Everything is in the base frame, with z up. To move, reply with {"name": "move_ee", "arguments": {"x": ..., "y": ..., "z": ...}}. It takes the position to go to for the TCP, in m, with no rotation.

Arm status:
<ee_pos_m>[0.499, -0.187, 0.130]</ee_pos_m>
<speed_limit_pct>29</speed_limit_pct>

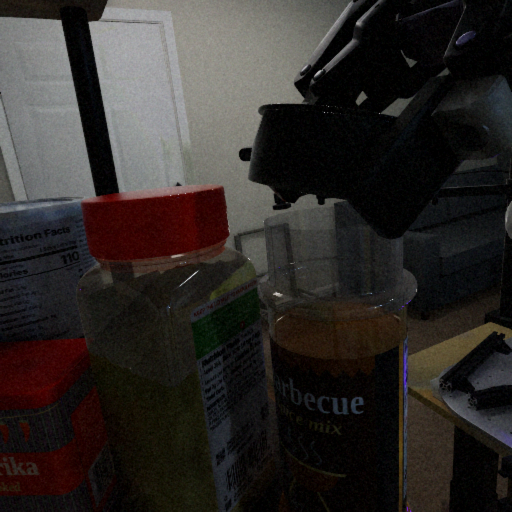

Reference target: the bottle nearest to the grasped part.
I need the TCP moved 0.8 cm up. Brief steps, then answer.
Now at [0.499, -0.187, 0.130]
Move by [0.000, 0.000, 0.008]
x: 0.499 + 0.000 = 0.499
y: -0.187 + 0.000 = -0.187
z: 0.130 + 0.008 = 0.138
Answer: {"name": "move_ee", "arguments": {"x": 0.499, "y": -0.187, "z": 0.138}}
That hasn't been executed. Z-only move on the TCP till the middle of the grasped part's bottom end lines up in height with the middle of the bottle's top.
{"name": "move_ee", "arguments": {"x": 0.499, "y": -0.187, "z": 0.101}}
